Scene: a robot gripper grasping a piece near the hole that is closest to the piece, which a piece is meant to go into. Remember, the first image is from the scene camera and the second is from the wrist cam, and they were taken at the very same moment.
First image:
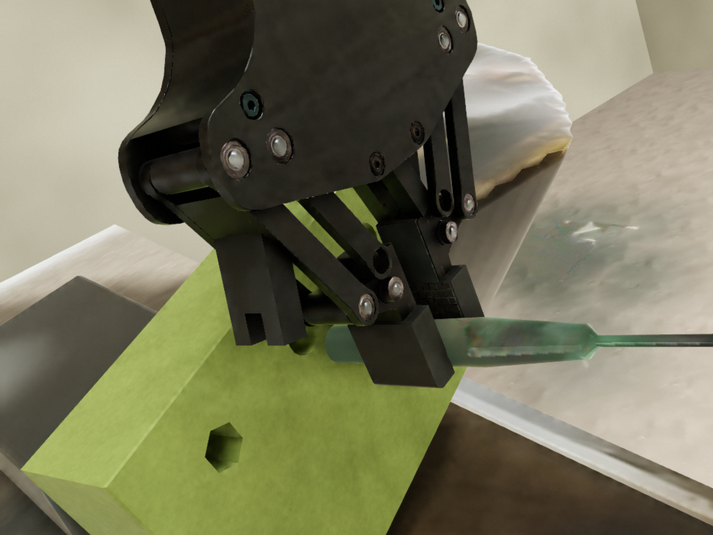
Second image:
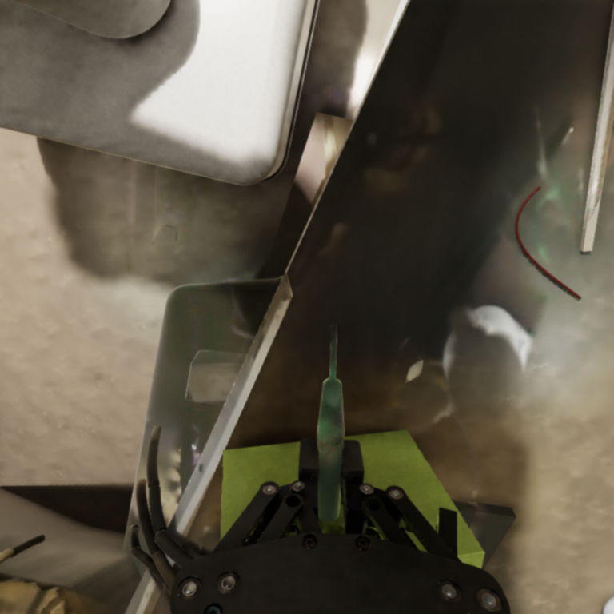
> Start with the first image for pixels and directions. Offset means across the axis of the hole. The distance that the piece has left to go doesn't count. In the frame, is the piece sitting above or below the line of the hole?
Below
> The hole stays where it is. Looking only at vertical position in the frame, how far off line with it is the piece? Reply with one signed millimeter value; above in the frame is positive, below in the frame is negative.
-3 mm
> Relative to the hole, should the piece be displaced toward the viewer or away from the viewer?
Toward the viewer
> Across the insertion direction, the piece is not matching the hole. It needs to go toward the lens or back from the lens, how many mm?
Toward the lens, 5 mm.
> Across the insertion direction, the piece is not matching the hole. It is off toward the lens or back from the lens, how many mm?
Back from the lens, 5 mm.
